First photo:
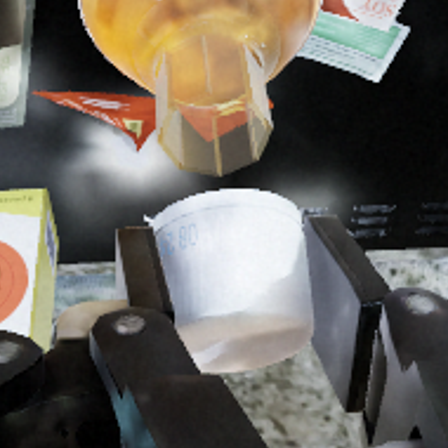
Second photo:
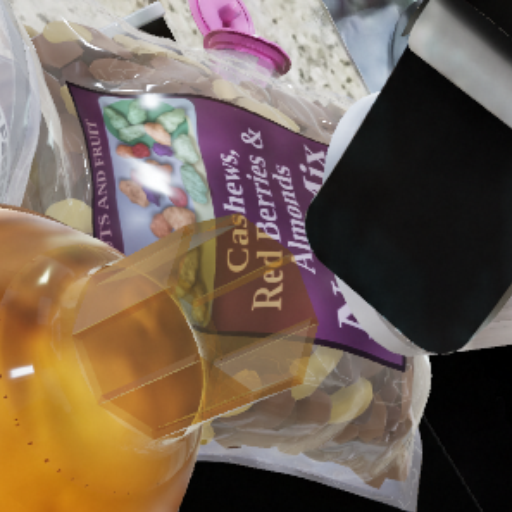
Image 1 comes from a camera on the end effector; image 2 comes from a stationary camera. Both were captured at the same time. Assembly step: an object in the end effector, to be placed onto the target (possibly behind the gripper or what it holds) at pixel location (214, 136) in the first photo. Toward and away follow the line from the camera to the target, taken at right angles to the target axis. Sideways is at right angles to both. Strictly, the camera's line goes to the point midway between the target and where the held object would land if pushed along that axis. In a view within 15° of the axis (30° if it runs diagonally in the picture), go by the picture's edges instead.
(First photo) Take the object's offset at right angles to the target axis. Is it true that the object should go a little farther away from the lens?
Yes

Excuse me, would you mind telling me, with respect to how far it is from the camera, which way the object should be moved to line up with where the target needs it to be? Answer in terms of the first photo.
Farther from the camera

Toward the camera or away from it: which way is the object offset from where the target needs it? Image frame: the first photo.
Toward

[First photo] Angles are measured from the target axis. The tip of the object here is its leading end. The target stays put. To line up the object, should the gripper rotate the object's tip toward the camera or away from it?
Rotate the tip 12° away from the camera.

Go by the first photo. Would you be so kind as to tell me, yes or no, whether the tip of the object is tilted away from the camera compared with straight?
No

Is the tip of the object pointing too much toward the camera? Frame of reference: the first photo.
Yes
